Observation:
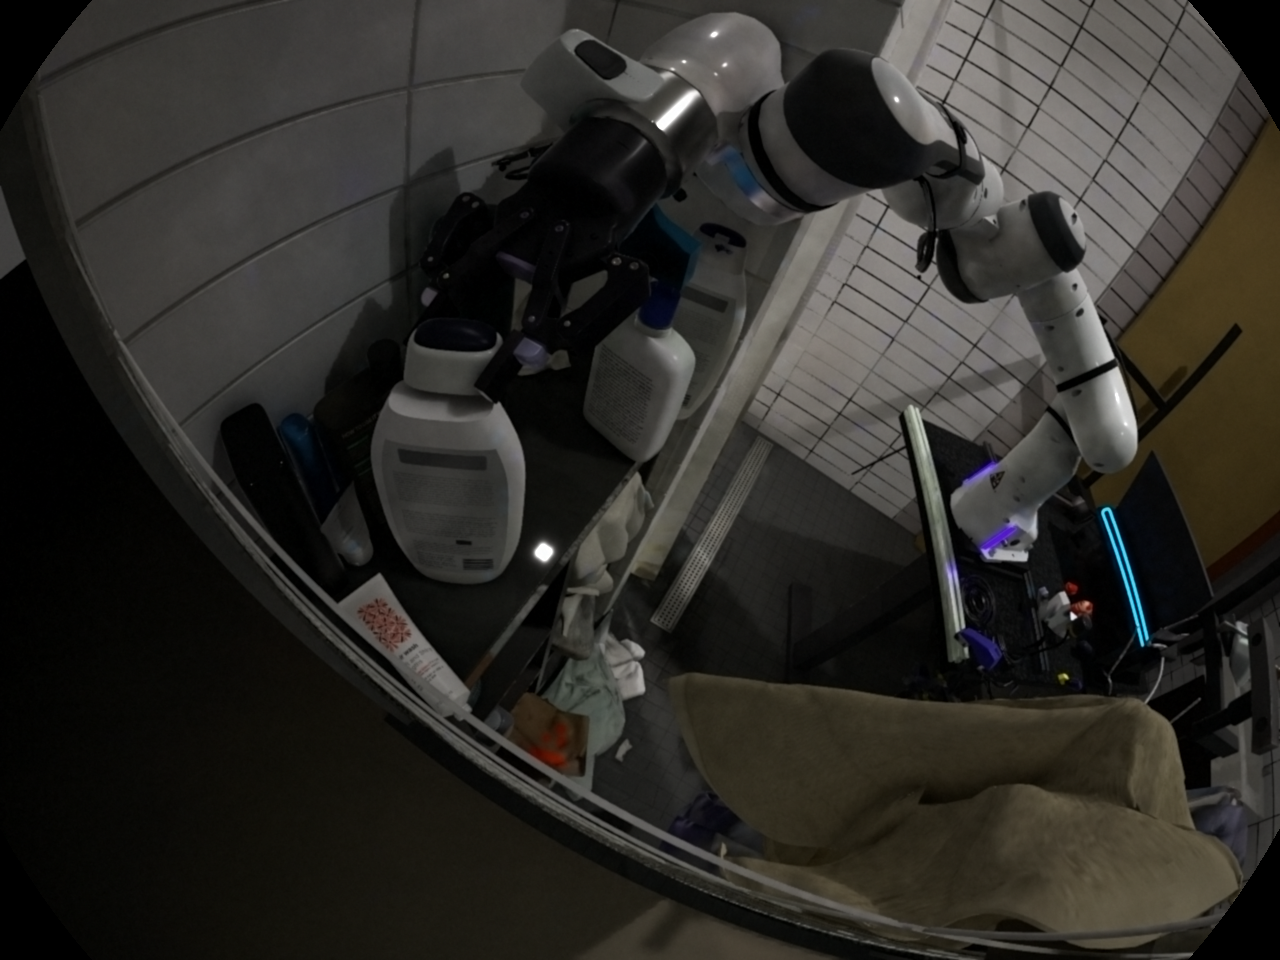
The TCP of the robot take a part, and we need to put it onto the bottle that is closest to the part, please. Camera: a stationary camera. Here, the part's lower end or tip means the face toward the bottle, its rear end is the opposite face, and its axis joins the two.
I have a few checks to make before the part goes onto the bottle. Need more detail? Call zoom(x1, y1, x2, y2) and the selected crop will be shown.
zoom(330, 260, 550, 480)
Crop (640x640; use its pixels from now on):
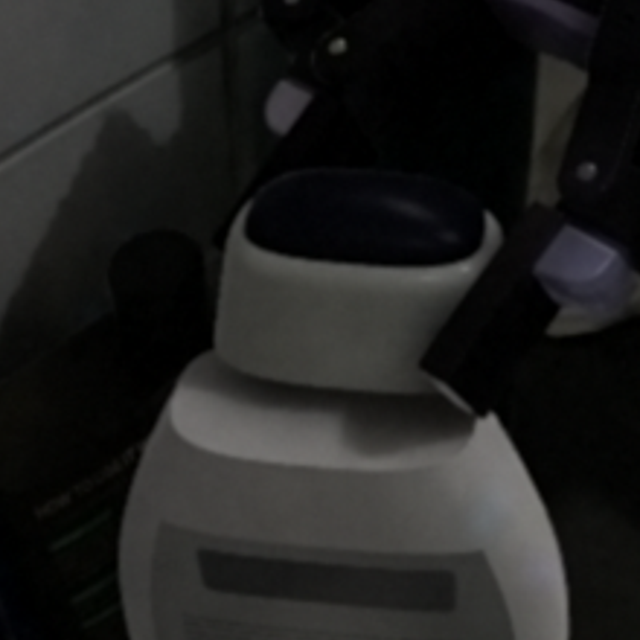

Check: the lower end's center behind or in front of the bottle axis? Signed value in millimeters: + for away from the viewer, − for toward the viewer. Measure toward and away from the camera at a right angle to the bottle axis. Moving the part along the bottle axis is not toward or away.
11.9

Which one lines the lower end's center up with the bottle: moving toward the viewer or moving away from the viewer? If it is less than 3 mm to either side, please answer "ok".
Toward

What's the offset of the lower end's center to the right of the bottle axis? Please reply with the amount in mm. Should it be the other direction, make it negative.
8.8

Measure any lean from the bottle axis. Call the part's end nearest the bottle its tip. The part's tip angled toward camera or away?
toward

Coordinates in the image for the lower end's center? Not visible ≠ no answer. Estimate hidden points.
[365, 333]

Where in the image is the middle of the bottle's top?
[323, 402]

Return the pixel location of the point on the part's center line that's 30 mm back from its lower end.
[364, 206]

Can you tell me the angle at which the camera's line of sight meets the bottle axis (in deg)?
44°

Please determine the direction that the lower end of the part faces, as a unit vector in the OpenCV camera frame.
[-0.24, 0.62, 0.75]

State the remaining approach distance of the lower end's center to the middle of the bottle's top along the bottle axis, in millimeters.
5.9 mm

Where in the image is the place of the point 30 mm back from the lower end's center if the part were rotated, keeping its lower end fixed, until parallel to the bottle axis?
[363, 212]

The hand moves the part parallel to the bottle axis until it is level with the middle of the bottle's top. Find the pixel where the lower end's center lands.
[366, 355]

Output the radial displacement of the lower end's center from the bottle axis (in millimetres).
14.8 mm
